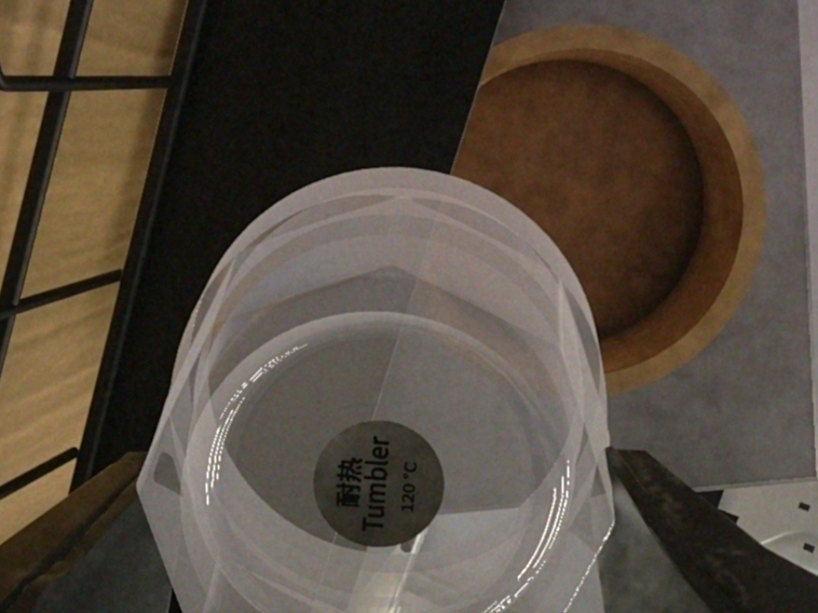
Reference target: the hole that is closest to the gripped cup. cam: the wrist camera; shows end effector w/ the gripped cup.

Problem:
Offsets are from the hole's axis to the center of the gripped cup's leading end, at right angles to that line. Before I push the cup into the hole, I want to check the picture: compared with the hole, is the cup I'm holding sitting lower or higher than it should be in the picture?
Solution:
lower
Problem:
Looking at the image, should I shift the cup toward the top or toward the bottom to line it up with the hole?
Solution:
Shift it toward the top of the image.
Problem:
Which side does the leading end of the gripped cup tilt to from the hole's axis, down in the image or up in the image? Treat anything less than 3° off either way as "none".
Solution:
none
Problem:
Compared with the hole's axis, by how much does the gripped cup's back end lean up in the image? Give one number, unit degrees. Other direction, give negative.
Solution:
1
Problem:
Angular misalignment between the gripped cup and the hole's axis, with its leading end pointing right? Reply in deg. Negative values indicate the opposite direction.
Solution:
-1
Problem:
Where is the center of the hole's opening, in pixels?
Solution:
(578, 216)
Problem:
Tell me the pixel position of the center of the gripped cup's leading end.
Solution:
(393, 375)
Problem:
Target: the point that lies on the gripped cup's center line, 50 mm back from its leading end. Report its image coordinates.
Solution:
(383, 450)
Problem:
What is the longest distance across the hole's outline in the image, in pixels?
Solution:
332 px
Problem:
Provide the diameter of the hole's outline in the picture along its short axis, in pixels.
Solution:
323 px
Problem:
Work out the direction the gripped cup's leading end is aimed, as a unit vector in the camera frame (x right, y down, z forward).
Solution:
[0.02, -0.16, 0.99]
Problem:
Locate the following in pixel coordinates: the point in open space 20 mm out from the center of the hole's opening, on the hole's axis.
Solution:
(590, 222)
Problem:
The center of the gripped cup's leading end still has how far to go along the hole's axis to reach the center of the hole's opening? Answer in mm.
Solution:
Unclear from nearly end-on: roughly 40 to 67 mm. A side view would help.
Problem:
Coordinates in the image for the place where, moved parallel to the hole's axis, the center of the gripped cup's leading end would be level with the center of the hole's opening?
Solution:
(403, 320)
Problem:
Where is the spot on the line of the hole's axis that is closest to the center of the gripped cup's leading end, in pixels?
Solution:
(622, 240)
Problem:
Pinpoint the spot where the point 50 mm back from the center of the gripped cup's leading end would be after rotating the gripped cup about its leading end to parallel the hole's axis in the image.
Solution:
(379, 455)
